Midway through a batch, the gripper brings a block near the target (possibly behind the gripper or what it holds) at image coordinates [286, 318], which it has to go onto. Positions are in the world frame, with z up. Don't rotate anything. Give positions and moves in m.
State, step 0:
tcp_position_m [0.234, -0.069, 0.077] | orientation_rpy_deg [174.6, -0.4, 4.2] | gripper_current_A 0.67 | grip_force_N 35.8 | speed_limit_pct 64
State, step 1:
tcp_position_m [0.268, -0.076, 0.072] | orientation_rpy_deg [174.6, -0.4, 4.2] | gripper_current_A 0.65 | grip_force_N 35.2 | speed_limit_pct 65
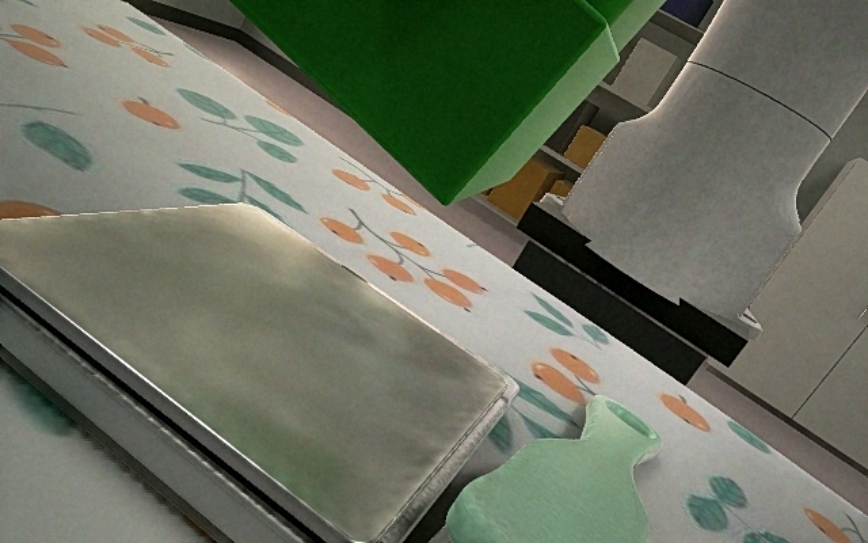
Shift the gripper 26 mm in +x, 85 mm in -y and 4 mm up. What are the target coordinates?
[0.294, -0.161, 0.076]
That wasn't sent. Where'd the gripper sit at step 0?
[0.234, -0.069, 0.077]
